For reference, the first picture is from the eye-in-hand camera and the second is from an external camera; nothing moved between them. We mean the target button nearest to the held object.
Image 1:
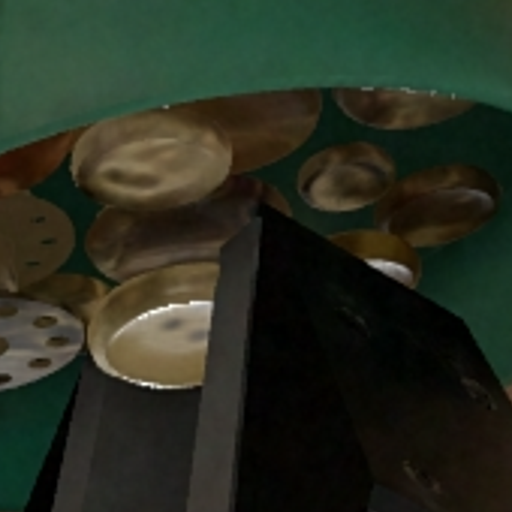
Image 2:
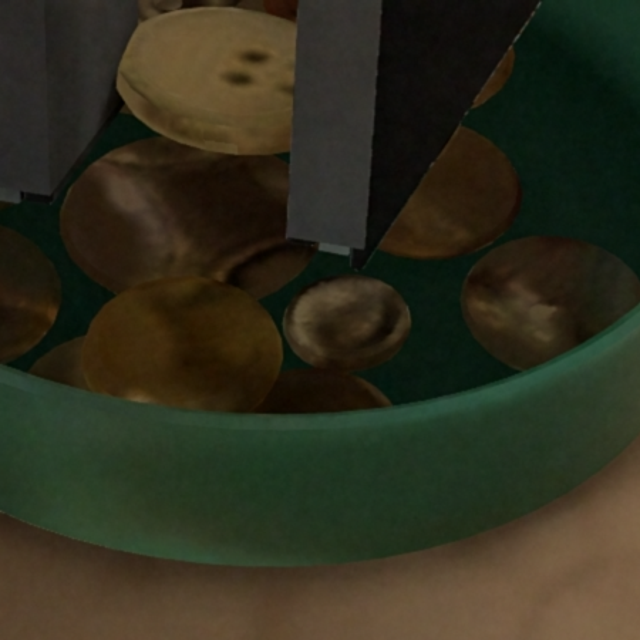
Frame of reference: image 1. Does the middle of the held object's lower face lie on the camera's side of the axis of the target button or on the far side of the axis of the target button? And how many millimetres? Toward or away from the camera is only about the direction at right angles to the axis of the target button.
camera's side, 5.7 mm
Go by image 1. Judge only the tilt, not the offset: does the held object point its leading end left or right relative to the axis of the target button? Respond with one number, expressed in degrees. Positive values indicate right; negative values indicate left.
+4
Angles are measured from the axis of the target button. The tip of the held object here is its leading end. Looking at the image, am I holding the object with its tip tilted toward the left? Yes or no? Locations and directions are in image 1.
No
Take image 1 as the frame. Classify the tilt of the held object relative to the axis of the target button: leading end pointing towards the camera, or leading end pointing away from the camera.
away
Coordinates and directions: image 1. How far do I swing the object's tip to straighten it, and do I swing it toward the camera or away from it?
4°, toward the camera
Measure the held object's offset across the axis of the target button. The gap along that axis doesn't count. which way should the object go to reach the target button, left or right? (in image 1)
right
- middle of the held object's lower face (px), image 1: [187, 307]
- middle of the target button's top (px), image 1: [190, 242]
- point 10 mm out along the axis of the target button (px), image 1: [204, 329]
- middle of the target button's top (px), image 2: [192, 210]
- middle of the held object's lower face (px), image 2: [236, 100]
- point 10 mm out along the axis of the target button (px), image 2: [185, 127]
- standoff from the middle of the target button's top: 9.9 mm
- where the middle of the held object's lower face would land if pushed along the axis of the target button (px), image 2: [242, 182]
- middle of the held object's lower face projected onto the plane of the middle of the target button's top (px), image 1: [173, 218]
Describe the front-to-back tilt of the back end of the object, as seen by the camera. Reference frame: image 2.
Leaning away from the camera
